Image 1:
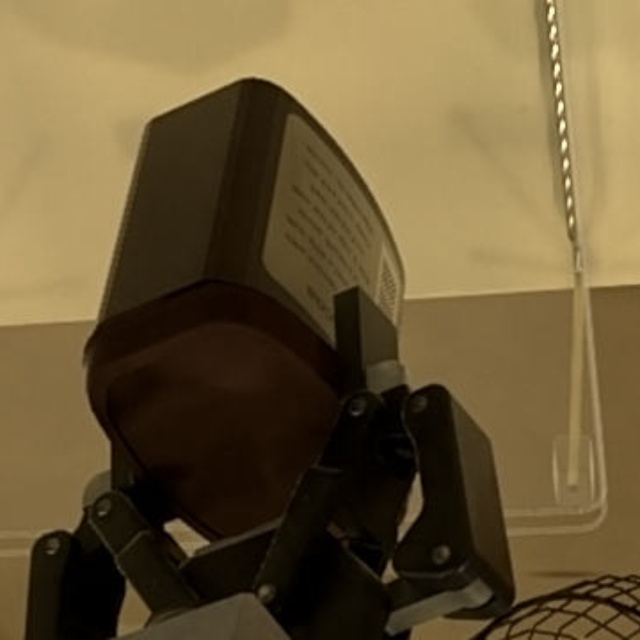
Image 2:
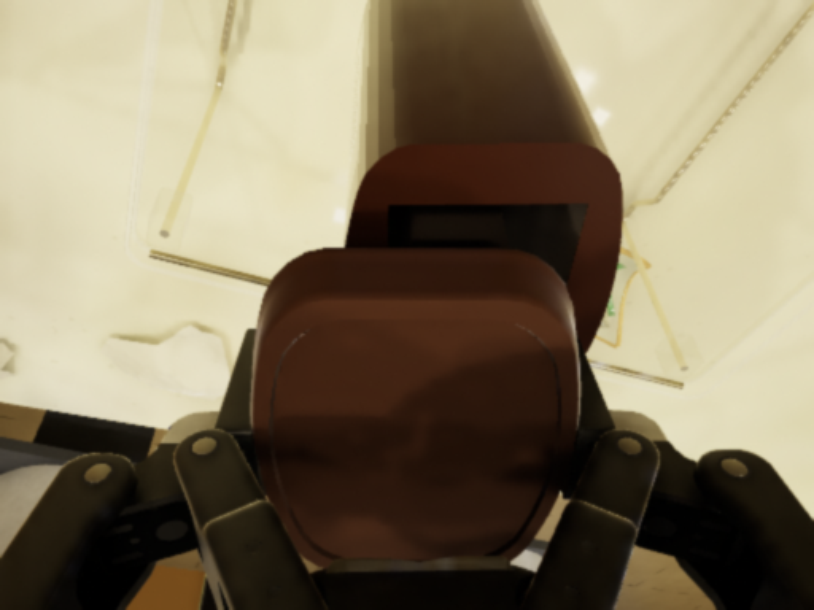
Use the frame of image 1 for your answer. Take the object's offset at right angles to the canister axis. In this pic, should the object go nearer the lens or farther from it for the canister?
Farther
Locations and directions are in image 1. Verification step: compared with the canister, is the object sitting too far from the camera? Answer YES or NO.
NO
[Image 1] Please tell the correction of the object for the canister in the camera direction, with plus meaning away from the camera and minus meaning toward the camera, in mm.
+19.9 mm
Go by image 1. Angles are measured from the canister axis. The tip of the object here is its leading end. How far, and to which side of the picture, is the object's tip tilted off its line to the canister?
4.7° to the left
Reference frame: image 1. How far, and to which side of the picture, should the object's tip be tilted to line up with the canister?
4.7° to the right
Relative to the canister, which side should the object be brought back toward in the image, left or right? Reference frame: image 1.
Left
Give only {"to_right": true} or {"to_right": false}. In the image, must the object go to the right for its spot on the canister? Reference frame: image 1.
{"to_right": false}
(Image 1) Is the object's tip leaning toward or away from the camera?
It's leaning toward the camera.
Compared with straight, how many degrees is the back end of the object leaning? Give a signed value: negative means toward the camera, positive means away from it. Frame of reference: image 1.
+3.8°
